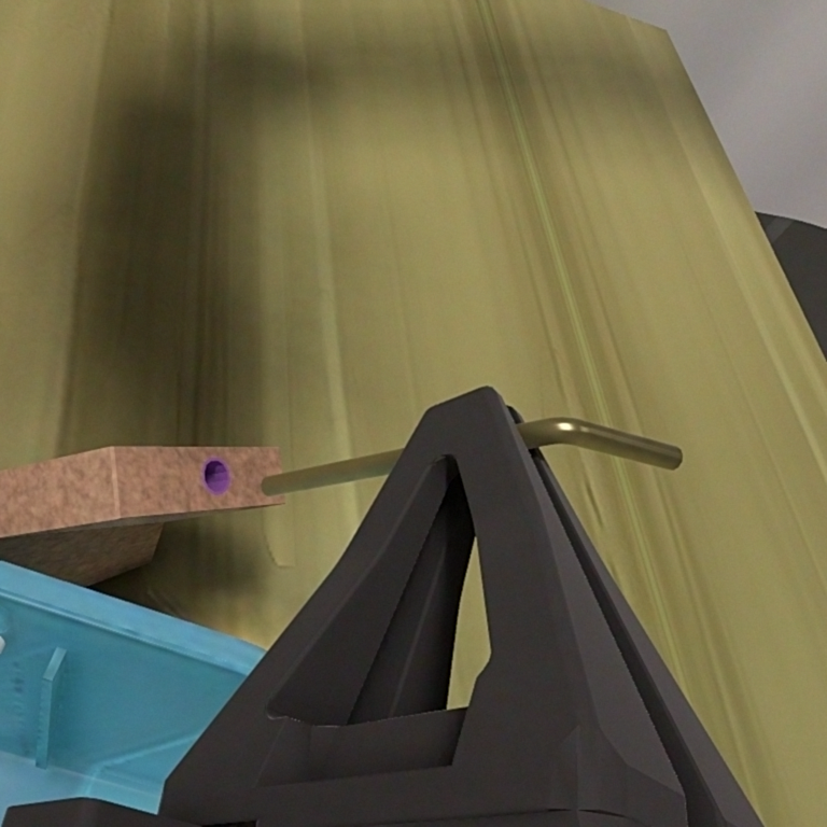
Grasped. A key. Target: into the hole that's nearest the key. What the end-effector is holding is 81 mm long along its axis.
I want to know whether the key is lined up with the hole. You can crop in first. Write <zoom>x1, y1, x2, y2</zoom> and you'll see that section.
<zoom>160, 370, 410, 620</zoom>
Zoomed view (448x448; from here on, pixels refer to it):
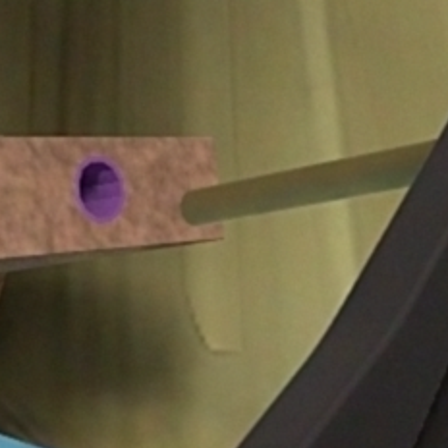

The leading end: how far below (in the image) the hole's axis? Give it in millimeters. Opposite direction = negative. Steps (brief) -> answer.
Leading end at [194, 208], hole at [100, 189]
Gap along the axis ≈ 13.9 mm
Pushed straight in, it lands at [107, 222]
Its miss has a component of 33.9 px down in the image
Scale that way ≈ 8.14 px/mm
Offset = 33.9 / 8.14 = 4.2 mm
Answer: 4.2

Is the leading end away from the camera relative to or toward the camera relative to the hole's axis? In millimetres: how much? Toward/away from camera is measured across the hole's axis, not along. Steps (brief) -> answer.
Leading end at [194, 208], hole at [100, 189]
Gap along the axis ≈ 13.9 mm
Pushed straight in, it lands at [107, 222]
Its miss has a component of 2.2 px away from the camera
Scale that way ≈ 5.72 px/mm
Offset = 2.2 / 5.72 = 0.4 mm
Answer: Away, 0.4 mm

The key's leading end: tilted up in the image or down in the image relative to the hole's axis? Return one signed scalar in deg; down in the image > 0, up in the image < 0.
1

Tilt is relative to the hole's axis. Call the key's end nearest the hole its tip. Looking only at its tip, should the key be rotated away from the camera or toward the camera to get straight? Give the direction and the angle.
Toward the camera, 7°

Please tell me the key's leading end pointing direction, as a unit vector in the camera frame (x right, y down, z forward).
[-0.78, 0.18, 0.60]

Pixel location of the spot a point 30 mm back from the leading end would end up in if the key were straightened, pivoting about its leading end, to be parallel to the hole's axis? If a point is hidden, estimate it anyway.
[406, 173]

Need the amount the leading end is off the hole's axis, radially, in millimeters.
4.2 mm

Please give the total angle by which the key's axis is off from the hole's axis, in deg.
8 degrees
